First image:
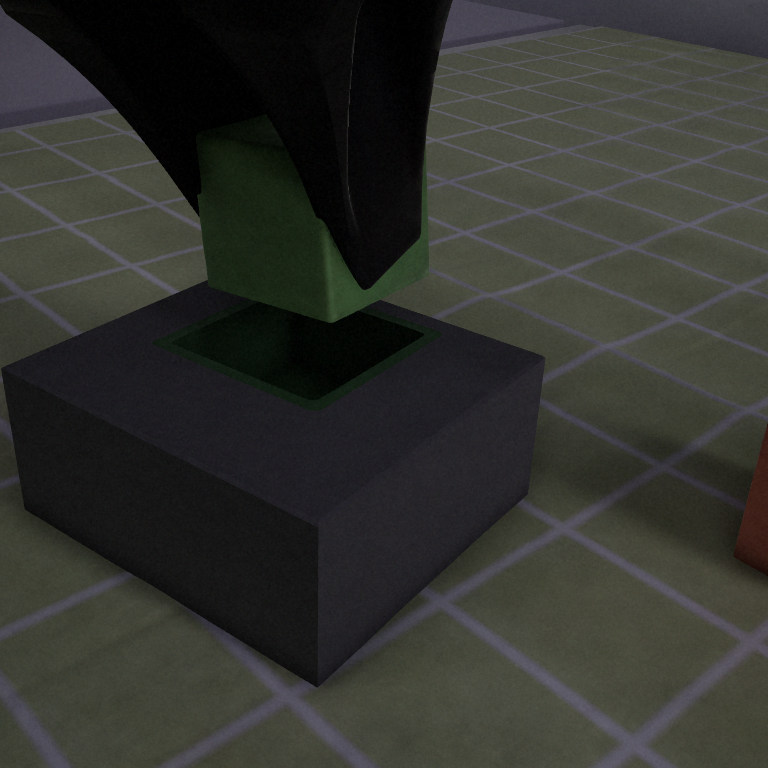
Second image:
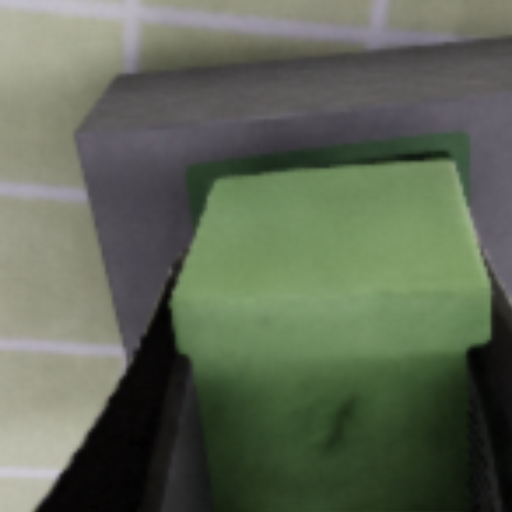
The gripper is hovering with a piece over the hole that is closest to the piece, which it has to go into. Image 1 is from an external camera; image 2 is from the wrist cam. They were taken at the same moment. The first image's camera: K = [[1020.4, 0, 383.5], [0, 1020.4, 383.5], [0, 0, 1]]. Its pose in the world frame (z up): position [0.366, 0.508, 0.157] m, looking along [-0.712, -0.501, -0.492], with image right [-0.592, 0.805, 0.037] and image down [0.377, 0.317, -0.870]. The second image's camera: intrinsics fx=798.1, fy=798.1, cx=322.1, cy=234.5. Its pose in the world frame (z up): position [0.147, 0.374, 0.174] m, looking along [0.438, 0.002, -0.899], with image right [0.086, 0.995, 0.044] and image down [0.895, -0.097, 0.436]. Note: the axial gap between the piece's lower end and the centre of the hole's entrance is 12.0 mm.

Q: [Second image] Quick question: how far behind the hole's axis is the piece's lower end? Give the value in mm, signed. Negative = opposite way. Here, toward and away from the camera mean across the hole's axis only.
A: -6.4
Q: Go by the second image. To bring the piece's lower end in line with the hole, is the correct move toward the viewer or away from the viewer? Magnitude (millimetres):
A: 6.4 mm away
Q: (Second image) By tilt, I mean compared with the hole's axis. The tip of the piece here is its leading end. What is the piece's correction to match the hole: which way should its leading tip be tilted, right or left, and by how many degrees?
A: Left, 4 degrees
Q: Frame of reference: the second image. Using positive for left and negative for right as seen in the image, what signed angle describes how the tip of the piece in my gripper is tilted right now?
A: -4°
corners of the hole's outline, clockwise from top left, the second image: (199, 174), (451, 149), (454, 356), (233, 377)
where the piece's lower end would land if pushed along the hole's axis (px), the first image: (319, 328)
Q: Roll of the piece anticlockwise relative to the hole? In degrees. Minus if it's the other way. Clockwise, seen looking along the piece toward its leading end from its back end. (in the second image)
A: -1
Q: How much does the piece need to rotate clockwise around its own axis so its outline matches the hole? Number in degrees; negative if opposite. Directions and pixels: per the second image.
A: -1
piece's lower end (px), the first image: (320, 280)
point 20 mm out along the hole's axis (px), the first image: (300, 254)
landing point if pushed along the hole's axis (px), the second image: (334, 237)
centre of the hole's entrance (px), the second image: (335, 271)
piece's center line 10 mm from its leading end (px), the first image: (318, 236)
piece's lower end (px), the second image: (338, 271)
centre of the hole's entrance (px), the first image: (300, 338)
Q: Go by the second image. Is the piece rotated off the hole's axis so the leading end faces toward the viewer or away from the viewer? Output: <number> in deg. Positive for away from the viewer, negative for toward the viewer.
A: +1
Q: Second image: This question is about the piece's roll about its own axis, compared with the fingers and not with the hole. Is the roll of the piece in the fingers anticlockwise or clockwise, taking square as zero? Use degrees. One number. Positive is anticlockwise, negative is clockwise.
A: -1
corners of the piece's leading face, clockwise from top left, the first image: (206, 286), (311, 243), (431, 274), (329, 324)
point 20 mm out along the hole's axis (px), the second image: (343, 335)
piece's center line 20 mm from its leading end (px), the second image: (337, 343)
